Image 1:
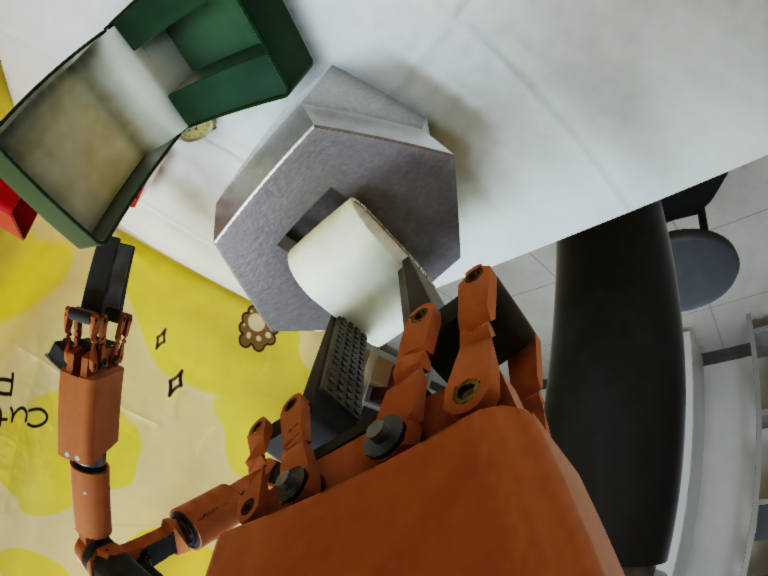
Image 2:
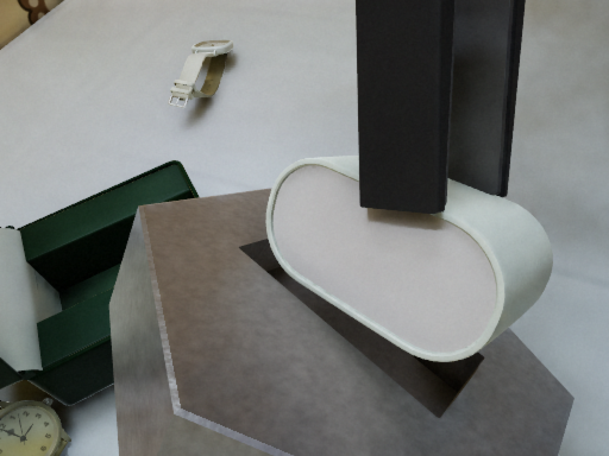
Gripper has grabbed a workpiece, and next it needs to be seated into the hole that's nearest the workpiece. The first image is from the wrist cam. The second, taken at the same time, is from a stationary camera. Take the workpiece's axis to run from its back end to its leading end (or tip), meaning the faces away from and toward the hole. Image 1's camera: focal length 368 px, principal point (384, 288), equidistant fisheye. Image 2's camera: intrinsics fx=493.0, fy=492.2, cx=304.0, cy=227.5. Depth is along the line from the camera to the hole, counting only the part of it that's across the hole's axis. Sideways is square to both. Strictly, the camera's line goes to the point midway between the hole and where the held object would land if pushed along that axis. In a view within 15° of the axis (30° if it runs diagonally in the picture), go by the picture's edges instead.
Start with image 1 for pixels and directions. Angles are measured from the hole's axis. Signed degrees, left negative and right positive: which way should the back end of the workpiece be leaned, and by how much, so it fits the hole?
+5°
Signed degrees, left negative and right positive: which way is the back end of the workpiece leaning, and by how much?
-5°
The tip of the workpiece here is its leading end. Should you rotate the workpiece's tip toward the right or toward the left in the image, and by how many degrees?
Toward the left, 5°
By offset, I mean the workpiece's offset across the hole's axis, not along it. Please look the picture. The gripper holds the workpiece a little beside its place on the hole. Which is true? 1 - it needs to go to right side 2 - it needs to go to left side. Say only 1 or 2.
2
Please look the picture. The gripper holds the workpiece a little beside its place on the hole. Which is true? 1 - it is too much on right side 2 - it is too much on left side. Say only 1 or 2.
1
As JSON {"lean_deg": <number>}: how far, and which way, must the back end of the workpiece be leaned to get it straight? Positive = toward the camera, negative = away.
{"lean_deg": -10}
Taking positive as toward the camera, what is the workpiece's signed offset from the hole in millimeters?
-3 mm
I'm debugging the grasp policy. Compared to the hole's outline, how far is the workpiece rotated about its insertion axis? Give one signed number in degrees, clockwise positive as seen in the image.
5°
